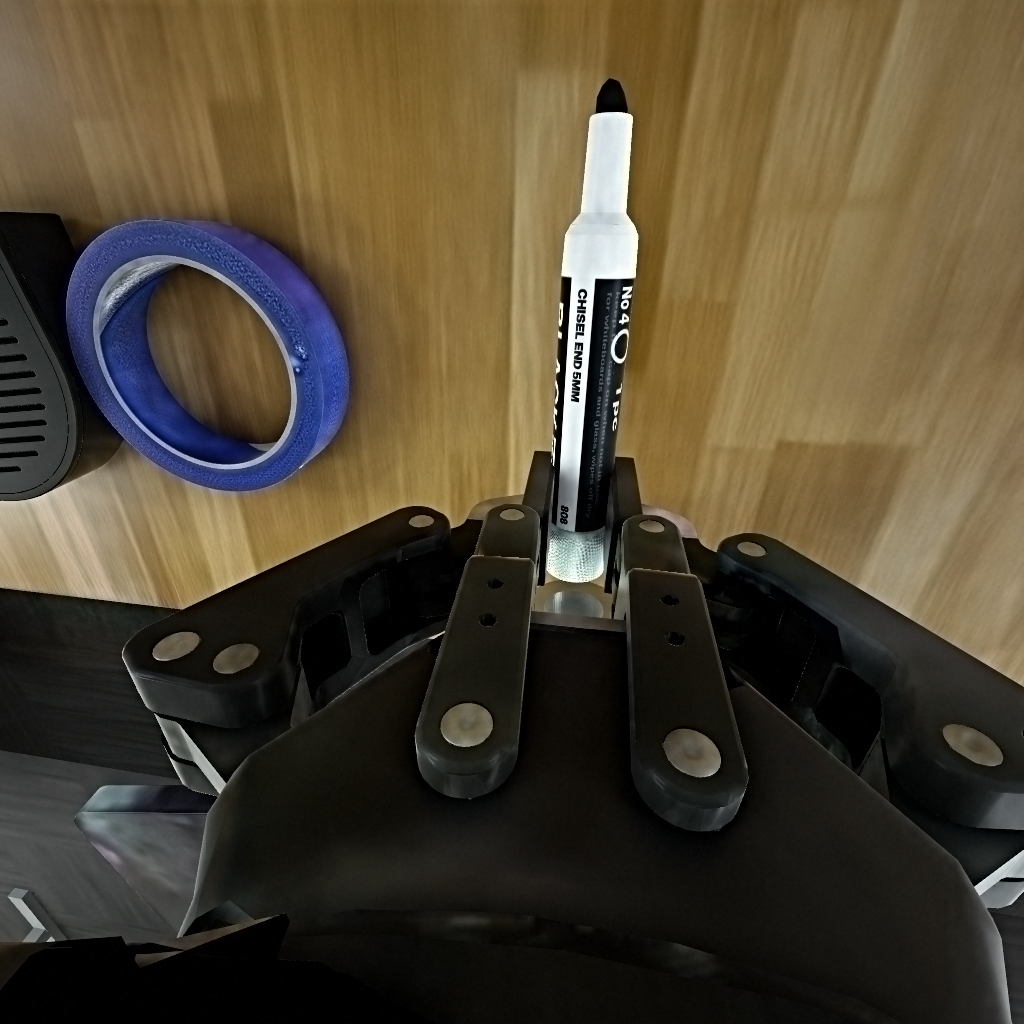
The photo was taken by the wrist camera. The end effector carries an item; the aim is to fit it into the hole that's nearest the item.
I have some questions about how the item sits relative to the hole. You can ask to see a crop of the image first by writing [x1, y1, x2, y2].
[350, 290, 800, 740]
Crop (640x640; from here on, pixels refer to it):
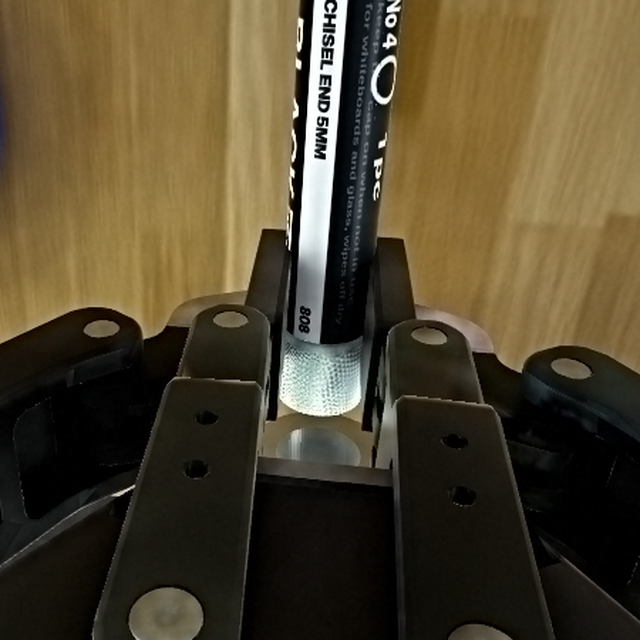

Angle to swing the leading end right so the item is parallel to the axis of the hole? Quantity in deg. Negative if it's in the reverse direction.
1

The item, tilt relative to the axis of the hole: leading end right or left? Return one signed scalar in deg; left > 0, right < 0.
1

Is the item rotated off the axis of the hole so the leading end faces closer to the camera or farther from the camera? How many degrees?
0 degrees

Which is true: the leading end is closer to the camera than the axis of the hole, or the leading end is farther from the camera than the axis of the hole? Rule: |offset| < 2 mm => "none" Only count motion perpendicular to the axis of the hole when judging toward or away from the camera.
Closer

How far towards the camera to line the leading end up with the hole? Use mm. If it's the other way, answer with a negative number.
-6.5
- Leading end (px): (318, 392)
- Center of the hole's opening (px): (318, 453)
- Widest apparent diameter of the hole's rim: 85 px
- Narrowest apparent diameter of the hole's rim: 53 px
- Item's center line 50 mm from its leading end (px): (337, 165)
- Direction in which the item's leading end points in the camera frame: [-0.01, 0.88, 0.47]
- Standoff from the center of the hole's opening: 21.9 mm
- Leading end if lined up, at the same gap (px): (322, 375)
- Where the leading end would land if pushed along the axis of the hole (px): (313, 470)
